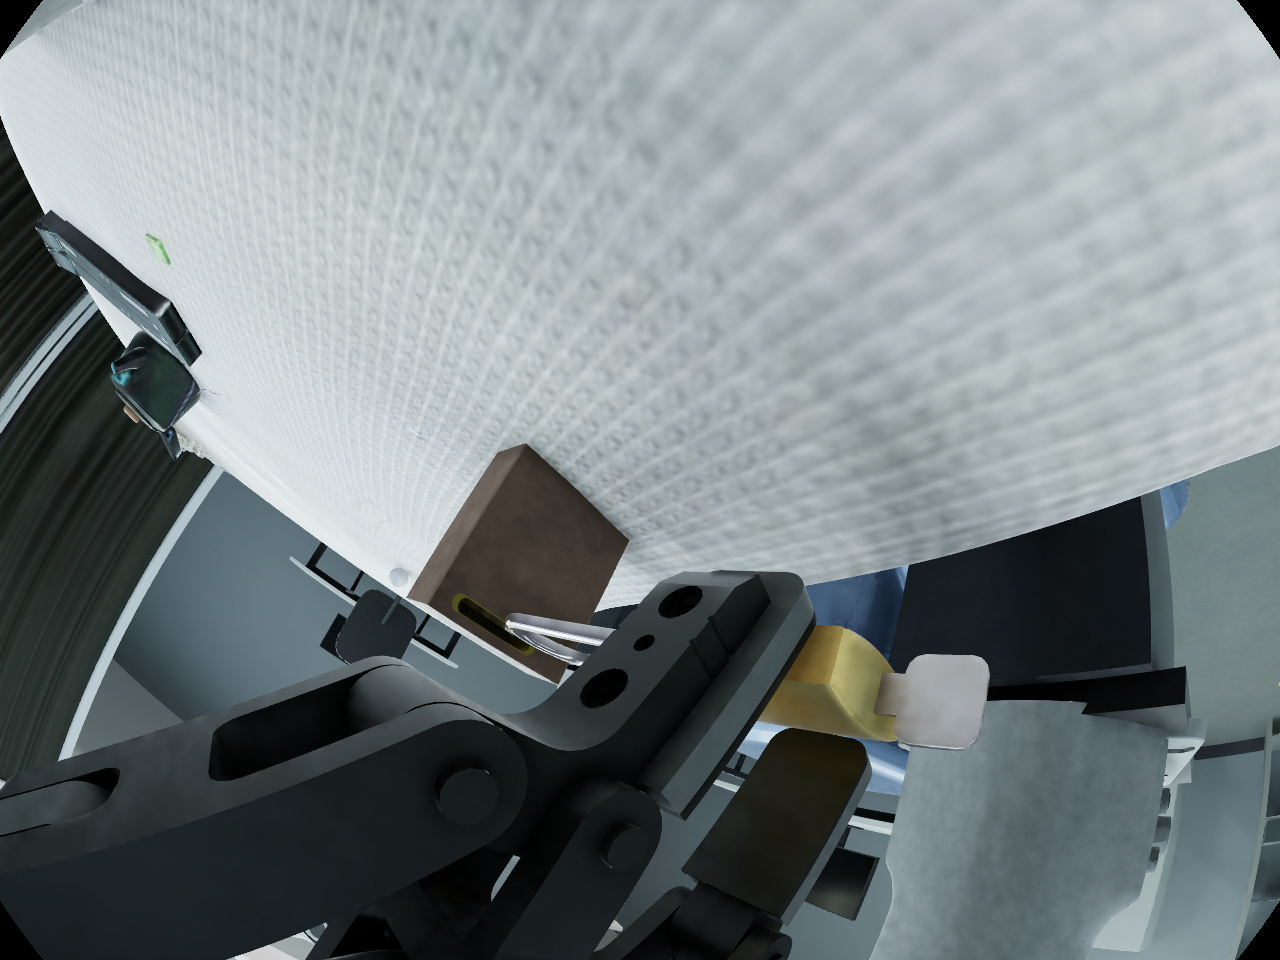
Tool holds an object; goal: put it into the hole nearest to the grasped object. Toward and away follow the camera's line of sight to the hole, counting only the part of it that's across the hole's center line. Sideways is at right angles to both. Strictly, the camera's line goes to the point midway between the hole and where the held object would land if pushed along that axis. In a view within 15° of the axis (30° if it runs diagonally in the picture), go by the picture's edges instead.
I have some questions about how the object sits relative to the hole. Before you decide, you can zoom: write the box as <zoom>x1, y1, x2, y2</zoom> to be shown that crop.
<zoom>470, 430, 930, 890</zoom>
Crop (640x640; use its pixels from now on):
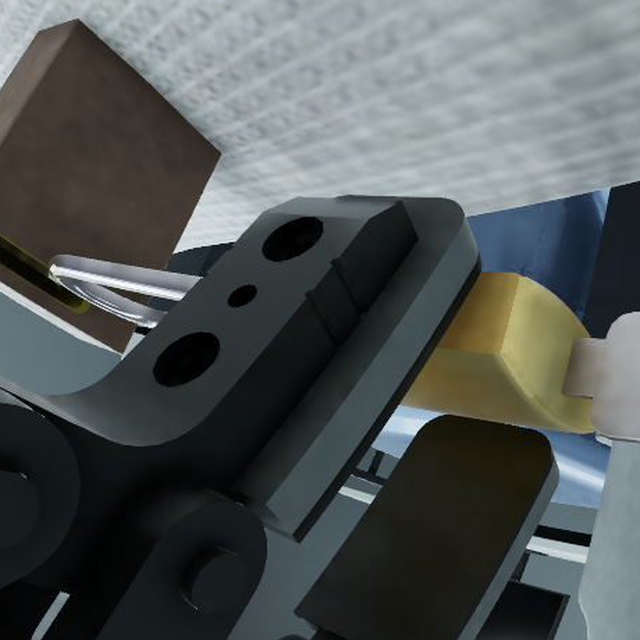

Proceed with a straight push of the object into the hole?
Yes. It's lined up and straight, so guide it straight in.

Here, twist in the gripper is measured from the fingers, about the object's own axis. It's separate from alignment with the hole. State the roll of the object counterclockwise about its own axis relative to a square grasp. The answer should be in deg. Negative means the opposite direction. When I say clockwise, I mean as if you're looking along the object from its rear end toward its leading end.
+21

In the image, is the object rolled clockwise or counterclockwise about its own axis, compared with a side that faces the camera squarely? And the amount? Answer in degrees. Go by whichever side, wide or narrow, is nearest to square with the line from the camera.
clockwise, 15 degrees

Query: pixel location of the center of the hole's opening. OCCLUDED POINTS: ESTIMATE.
x=35, y=272

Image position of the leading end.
x=77, y=285

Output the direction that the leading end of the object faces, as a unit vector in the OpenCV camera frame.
[-0.69, 0.11, 0.71]

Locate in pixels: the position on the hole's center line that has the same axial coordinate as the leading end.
x=78, y=284

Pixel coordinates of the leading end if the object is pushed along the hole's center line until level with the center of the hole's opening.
x=34, y=273
